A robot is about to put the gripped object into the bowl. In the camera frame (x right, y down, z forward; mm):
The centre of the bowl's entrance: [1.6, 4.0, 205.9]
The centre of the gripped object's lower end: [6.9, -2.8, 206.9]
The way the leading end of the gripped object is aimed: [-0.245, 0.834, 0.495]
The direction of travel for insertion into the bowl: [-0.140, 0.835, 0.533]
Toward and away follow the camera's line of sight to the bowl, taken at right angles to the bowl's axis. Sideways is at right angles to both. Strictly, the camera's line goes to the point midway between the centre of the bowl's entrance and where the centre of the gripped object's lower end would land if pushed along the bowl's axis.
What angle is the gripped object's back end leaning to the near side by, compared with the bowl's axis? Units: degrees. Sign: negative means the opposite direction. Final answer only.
-3

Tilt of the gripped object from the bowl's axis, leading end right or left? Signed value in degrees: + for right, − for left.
-6

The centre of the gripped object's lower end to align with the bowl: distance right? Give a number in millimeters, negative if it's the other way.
-4

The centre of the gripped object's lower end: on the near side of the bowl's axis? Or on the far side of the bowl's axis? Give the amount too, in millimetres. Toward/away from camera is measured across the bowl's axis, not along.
far side, 5 mm
